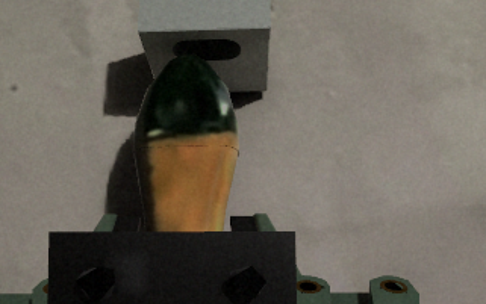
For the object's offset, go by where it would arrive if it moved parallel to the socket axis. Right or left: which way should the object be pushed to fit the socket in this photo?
It should be pushed to the right.

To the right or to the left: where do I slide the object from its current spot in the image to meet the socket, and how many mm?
To the right, 6.9 mm

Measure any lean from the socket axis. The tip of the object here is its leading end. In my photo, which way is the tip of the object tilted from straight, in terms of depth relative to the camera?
Away from the camera
